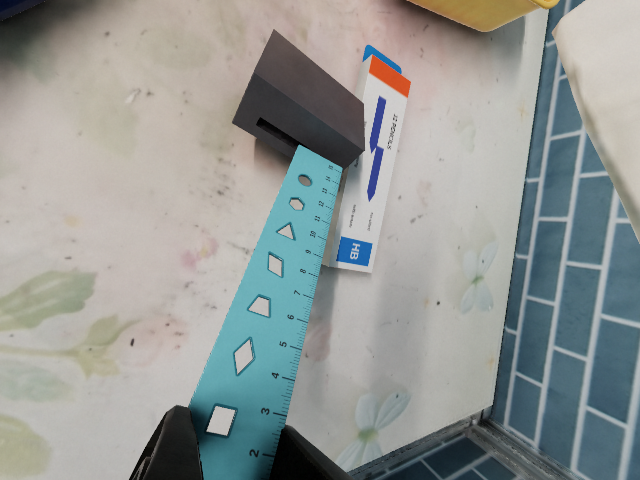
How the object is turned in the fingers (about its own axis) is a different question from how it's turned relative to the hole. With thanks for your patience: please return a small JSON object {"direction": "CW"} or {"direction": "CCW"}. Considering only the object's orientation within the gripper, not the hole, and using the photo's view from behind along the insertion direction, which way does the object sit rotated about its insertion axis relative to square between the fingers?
{"direction": "CCW"}
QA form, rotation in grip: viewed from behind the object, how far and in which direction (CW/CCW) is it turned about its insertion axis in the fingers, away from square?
10° CCW
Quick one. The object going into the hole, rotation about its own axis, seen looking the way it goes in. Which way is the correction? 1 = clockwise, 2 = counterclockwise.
1
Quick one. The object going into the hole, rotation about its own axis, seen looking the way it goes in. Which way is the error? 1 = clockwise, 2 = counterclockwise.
2
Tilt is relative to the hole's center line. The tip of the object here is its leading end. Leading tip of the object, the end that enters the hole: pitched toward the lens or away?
Away
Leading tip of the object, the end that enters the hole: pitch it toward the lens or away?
Toward the lens
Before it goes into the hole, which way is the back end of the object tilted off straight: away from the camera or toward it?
The back end is tilted 2° toward the camera.
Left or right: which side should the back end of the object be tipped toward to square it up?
Right
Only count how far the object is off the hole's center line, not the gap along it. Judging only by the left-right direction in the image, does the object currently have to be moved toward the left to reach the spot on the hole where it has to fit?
Yes
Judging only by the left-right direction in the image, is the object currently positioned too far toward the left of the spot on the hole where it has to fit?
No
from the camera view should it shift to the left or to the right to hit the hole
to the left
